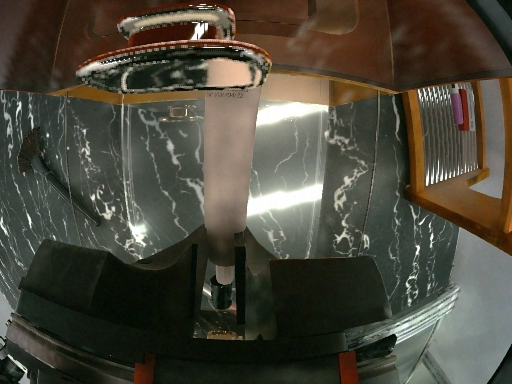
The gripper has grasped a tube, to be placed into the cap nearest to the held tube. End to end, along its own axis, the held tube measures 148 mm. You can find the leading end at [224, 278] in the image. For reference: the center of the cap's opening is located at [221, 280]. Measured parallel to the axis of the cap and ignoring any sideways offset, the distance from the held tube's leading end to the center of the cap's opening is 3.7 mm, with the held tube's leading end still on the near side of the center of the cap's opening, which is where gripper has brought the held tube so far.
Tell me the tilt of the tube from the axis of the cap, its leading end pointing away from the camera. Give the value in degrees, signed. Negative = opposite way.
10
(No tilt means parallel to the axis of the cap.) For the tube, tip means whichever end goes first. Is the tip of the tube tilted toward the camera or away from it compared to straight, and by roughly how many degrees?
Away from the camera, 10°
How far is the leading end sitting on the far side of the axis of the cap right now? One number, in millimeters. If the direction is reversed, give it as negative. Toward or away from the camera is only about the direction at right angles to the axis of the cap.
-3.2
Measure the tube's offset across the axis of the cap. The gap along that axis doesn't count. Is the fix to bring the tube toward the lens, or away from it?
Away from the lens, 3.2 mm.
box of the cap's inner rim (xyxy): [212, 274, 230, 285]
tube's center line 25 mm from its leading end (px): [224, 253]
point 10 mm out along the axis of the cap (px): [221, 269]
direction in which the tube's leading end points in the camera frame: [-0.08, 0.91, 0.40]
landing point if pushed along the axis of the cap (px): [224, 282]
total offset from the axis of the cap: 4.1 mm
